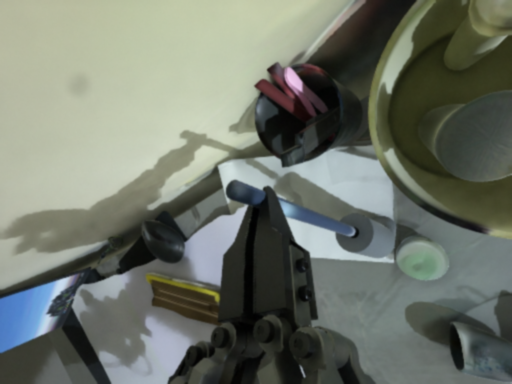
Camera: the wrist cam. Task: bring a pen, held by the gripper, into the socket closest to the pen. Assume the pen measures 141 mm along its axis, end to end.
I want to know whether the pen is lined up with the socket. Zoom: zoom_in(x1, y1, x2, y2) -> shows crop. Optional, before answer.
zoom_in(300, 180, 400, 280)
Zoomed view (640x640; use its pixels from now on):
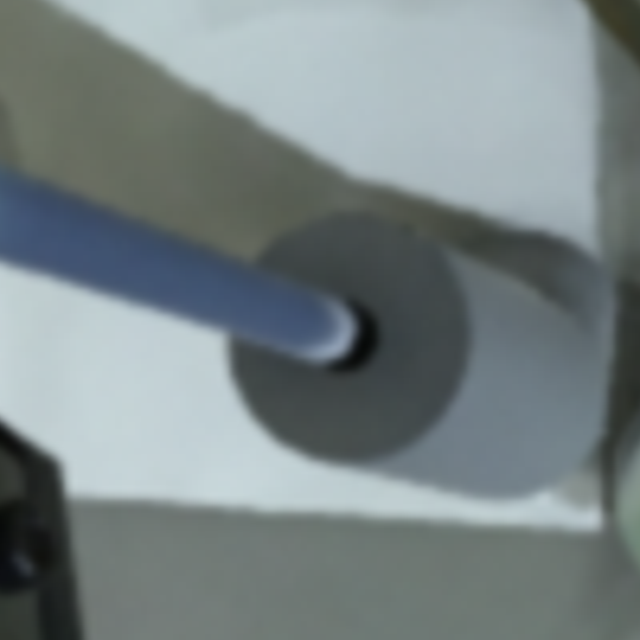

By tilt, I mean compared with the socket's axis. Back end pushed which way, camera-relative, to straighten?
Away from the camera.

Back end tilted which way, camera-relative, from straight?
Toward the camera.

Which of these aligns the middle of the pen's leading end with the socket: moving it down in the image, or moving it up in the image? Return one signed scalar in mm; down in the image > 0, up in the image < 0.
0.1

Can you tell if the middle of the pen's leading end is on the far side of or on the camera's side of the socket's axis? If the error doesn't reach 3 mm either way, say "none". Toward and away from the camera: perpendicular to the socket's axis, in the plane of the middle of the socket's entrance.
none
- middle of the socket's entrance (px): (342, 335)
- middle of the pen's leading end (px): (323, 328)
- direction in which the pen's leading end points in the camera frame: [0.62, 0.24, 0.75]
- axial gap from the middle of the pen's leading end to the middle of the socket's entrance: 5.7 mm
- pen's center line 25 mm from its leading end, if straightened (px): (233, 294)
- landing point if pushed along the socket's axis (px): (342, 335)
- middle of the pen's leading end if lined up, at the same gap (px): (323, 328)
